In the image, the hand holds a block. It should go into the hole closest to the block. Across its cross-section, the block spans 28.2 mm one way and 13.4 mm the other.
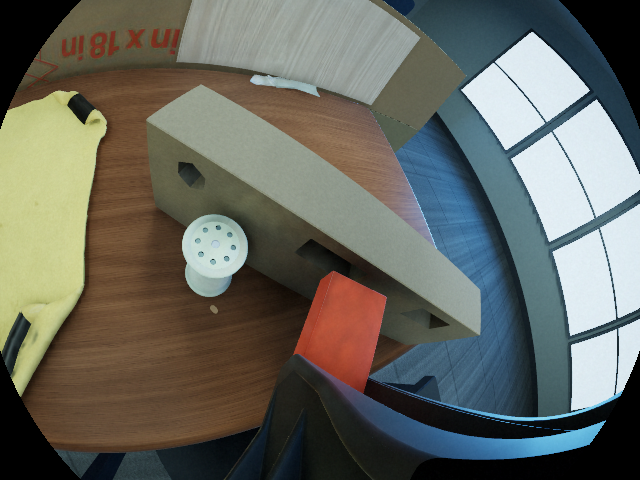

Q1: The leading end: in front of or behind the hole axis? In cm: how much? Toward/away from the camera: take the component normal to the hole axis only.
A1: In front, 0.1 cm

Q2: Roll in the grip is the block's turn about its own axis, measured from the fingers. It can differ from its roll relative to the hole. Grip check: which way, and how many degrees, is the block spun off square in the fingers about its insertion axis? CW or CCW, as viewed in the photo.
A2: CCW 5°

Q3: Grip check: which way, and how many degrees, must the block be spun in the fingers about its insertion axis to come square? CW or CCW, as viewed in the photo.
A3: CW 5°

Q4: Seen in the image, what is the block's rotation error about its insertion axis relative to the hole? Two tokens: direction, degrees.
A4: anticlockwise 8

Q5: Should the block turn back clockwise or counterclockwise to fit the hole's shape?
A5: clockwise

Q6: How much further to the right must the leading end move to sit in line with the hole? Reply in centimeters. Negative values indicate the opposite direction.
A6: -1.3

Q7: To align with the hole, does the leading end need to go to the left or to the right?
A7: Left

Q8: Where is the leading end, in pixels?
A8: x=353, y=288

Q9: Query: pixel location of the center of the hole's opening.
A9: x=330, y=263

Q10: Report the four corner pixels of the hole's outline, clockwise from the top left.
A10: x=293, y=252, x=311, y=238, x=368, y=274, x=346, y=283

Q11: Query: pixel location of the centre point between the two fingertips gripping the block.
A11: x=322, y=372

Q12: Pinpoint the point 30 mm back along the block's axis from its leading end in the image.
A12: x=334, y=352

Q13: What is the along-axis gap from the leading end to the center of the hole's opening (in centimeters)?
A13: 1.0 cm

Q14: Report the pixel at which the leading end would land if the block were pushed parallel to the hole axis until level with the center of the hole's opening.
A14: x=358, y=270
